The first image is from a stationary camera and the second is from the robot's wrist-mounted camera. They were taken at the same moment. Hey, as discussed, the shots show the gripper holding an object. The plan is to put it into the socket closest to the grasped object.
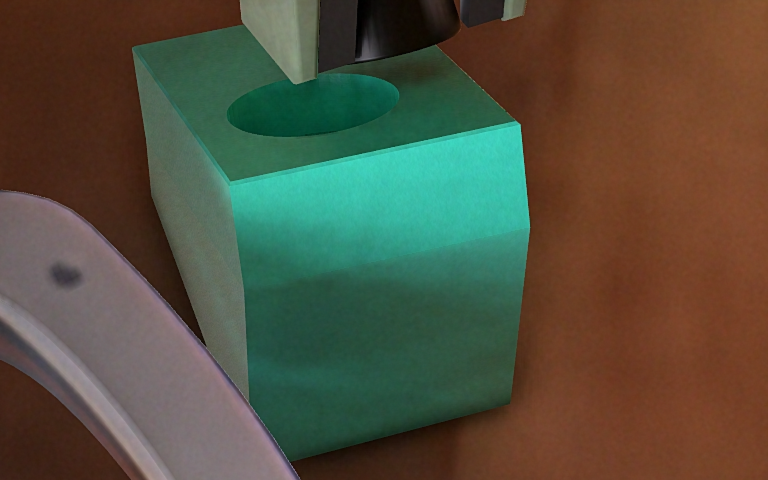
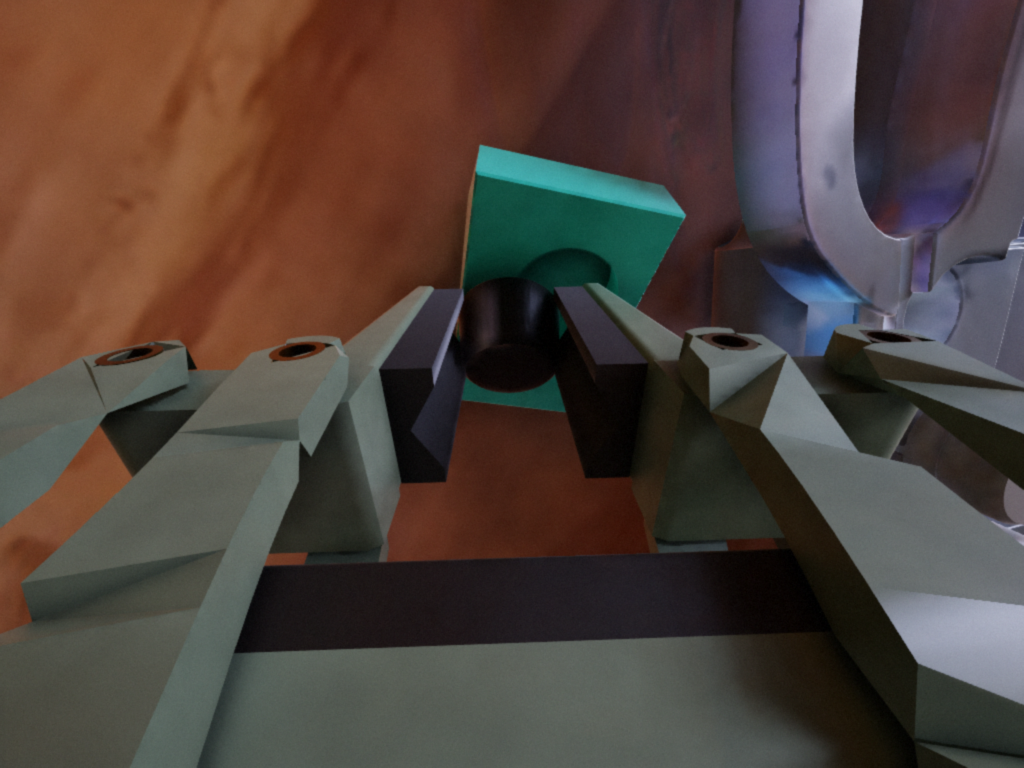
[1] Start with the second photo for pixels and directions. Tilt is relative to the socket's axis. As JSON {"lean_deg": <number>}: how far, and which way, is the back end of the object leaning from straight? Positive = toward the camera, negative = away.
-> {"lean_deg": -11.3}
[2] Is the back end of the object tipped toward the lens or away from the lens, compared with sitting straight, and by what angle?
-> Away from the lens, 11.3°
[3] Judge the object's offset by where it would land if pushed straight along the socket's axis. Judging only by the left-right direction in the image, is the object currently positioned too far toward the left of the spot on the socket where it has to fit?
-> Yes
